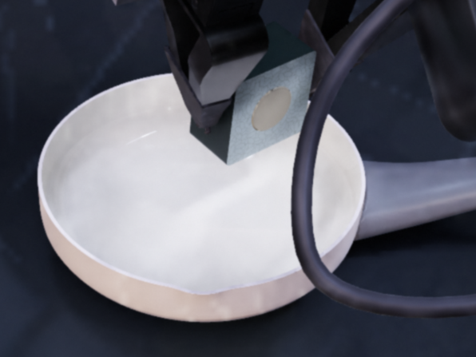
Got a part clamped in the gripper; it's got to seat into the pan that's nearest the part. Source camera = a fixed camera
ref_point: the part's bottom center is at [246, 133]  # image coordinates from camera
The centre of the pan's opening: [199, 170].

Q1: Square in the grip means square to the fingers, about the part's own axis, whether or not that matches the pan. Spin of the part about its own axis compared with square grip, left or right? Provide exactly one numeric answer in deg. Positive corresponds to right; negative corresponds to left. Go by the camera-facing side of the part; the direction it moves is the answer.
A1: 9
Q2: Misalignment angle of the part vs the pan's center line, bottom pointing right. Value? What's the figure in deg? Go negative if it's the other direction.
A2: -3
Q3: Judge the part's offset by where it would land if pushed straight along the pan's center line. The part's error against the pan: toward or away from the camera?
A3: Away
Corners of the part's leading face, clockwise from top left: [189, 135], [265, 100], [302, 130], [226, 167]
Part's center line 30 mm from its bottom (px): [255, 66]
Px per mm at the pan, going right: 2.8
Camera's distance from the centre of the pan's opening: 46.4 cm
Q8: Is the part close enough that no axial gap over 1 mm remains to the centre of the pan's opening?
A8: No
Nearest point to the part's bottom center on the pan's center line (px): [199, 161]
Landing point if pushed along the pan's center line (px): [245, 141]
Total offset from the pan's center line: 24.0 mm
